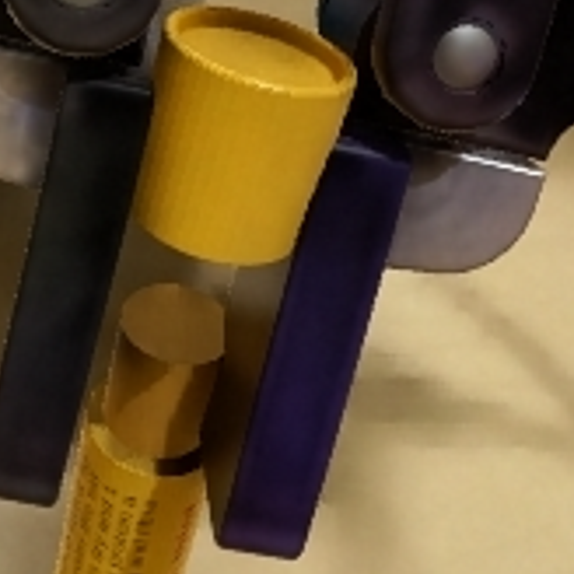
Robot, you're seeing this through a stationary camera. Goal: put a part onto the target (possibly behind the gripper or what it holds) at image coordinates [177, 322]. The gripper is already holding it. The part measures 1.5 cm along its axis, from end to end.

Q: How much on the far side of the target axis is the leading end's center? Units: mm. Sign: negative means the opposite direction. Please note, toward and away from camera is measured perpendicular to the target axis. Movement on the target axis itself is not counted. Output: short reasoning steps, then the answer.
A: Leading end at [210, 210], target at [177, 322]
Gap along the axis ≈ 19.7 mm
Pushed straight on, it lands at [168, 384]
Its miss has a component of 62.0 px to the near side
Scale that way ≈ 7.31 px/mm
Offset = 62.0 / 7.31 = 8.5 mm
Answer: -8.5
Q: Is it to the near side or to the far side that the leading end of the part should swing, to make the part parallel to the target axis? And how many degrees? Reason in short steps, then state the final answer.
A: If it were straight, the part would be seen about 56° from end-on
It's seen about 59° from end-on
Its upper end leans 59 - 56 = 3° to the far side, so its leading end points to the near side
Answer: Far side, 3°
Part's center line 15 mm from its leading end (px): [260, 47]
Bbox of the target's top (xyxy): [121, 284, 234, 364]
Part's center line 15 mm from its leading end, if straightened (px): [249, 49]
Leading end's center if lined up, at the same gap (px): [216, 158]
